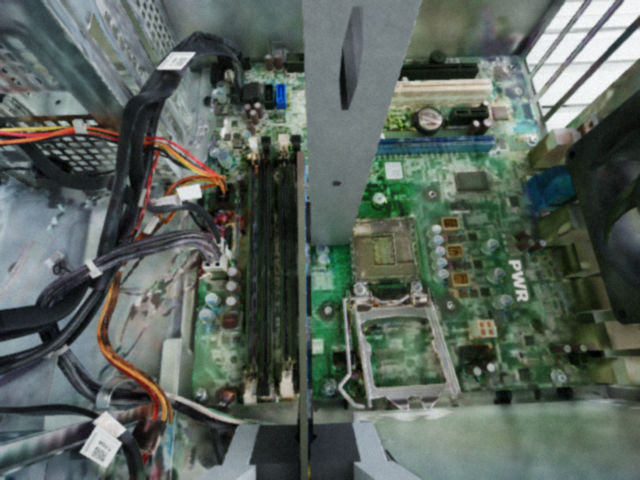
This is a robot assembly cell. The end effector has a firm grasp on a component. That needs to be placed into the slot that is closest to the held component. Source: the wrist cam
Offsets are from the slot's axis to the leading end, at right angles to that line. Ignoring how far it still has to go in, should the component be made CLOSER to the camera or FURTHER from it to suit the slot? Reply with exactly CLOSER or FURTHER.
FURTHER

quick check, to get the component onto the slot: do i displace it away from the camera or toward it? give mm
away from the camera, 1.9 mm

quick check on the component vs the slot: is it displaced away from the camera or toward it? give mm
toward the camera, 1.9 mm

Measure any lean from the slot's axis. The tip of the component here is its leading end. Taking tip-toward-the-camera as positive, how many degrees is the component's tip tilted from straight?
19 degrees

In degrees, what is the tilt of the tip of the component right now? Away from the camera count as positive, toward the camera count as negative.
-19°

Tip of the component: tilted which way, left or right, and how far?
3° to the right

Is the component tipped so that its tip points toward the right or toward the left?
Its tip points toward the right.

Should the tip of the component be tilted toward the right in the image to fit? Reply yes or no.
no

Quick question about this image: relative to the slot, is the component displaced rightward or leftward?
It's displaced leftward.

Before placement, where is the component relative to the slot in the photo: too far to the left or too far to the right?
It's too far to the left.

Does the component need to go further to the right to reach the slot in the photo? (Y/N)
Y
